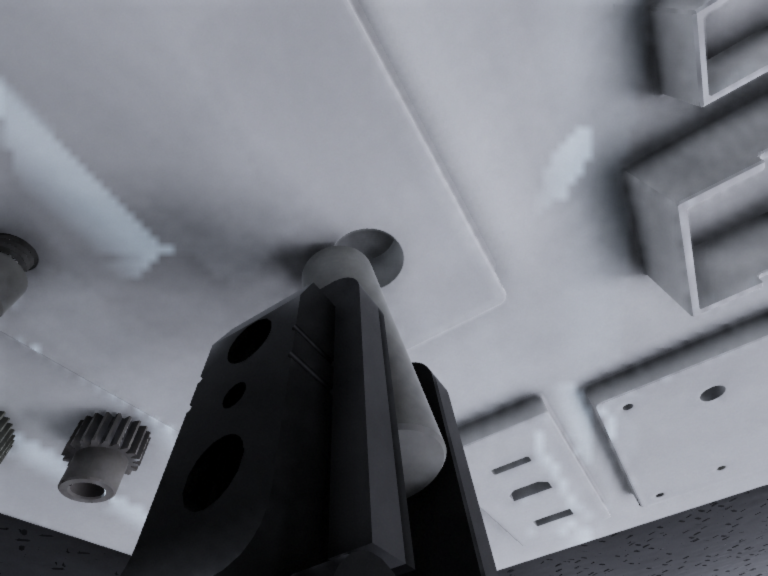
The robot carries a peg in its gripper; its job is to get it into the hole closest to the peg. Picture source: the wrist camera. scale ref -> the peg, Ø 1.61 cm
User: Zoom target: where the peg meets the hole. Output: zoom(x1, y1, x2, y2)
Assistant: zoom(240, 100, 500, 360)
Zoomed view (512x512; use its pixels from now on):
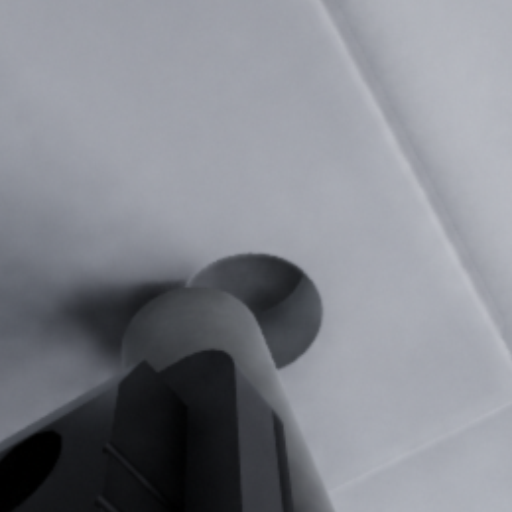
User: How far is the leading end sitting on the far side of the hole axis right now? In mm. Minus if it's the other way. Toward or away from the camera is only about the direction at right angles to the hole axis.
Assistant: +2.2
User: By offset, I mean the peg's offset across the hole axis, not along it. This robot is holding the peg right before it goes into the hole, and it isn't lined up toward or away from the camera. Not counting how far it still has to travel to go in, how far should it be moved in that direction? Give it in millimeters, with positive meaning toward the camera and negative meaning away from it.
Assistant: +2.2 mm
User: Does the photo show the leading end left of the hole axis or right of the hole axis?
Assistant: Left
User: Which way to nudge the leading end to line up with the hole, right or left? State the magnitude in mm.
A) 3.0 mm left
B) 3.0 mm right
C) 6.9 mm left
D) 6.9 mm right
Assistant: D
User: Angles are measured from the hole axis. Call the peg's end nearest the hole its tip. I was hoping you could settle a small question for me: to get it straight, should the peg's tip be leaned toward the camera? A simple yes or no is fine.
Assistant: Yes
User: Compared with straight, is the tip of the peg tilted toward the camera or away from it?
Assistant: The tip is tilted 5° away from the camera.
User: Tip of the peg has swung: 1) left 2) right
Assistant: 1
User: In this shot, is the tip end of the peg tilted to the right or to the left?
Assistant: It's tilted to the left.
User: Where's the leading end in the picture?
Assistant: (192, 348)
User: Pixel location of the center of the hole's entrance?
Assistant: (249, 318)
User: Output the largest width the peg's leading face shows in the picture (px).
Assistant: 140
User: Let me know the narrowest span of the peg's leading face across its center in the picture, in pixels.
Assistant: 120
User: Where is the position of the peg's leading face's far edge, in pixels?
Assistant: (198, 405)
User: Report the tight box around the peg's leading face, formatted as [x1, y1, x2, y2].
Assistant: [121, 285, 260, 406]
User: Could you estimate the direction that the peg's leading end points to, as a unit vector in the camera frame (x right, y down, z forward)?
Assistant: [-0.22, -0.52, 0.83]
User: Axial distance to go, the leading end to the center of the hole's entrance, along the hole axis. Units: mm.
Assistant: 2.1 mm
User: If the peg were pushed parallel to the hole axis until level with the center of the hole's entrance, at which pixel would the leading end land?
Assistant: (192, 337)
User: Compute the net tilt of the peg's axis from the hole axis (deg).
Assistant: 9
